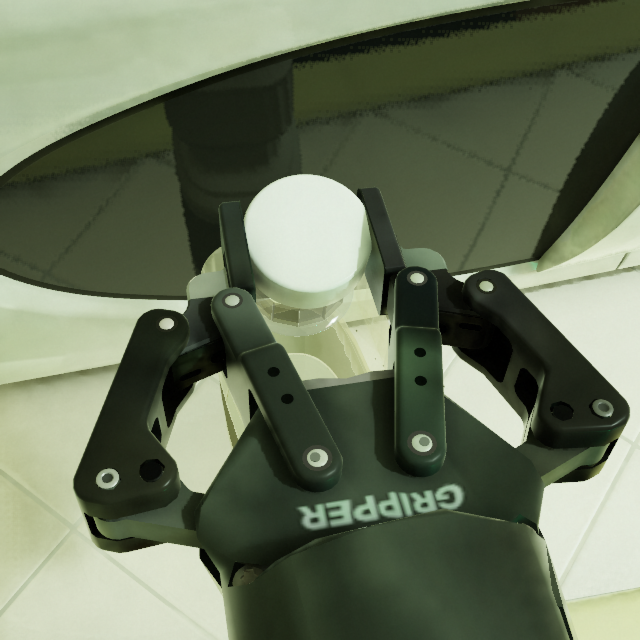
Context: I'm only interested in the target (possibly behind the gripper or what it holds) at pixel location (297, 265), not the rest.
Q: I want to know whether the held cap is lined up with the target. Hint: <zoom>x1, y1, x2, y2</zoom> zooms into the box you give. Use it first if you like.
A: <zoom>230, 140, 450, 360</zoom>
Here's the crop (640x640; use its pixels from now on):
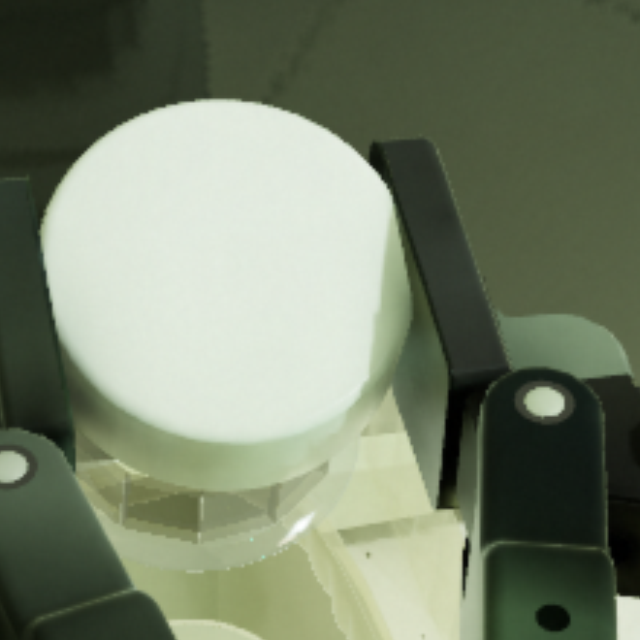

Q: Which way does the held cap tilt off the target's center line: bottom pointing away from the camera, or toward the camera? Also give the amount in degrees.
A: away, 9°

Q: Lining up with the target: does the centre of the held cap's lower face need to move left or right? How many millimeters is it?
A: left, 2.1 mm

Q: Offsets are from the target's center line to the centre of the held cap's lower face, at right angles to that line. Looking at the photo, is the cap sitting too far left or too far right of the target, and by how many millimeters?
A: Too far right, 2.1 mm

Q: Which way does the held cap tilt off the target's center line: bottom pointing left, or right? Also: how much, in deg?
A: left, 3°

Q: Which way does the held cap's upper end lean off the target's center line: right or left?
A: right
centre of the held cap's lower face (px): [217, 319]
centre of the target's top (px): [195, 364]
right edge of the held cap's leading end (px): [400, 337]
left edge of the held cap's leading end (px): [33, 302]
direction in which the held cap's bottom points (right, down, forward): [-0.10, 0.35, 0.93]
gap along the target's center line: 8.6 mm
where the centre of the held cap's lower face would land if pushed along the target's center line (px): [214, 362]
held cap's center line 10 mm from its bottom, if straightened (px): [222, 266]
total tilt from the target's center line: 9°
